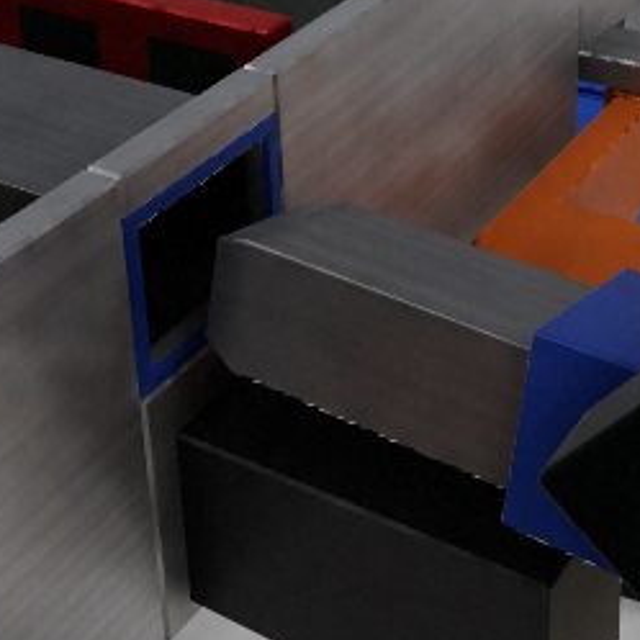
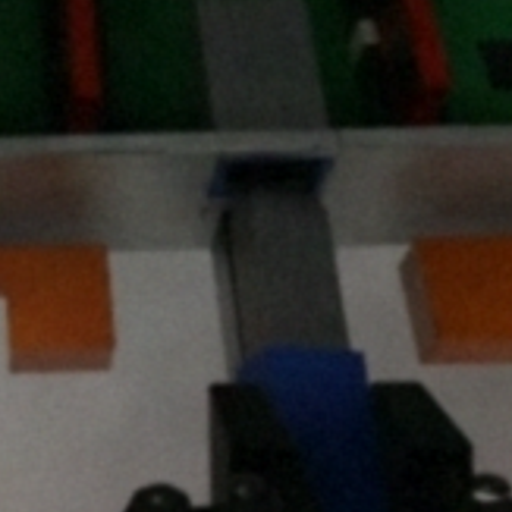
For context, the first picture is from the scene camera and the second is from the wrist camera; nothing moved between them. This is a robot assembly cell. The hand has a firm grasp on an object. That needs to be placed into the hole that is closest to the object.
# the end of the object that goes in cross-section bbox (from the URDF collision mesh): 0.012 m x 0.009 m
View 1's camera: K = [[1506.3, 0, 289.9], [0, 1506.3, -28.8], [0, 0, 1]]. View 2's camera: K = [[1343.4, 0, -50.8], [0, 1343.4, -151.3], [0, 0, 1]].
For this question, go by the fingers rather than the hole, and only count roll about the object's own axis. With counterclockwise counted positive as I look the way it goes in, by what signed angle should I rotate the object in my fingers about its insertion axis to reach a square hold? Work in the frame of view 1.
14°
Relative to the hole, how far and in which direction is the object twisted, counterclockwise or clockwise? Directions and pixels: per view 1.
It's twisted 14° clockwise.
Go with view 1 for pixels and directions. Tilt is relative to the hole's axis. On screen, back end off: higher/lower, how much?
Lower, 2°
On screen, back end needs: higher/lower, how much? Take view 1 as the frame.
Higher, 2°
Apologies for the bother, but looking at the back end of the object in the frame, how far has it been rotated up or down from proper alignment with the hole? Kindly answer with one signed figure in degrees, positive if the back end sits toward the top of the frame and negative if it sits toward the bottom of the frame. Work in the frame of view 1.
-2°
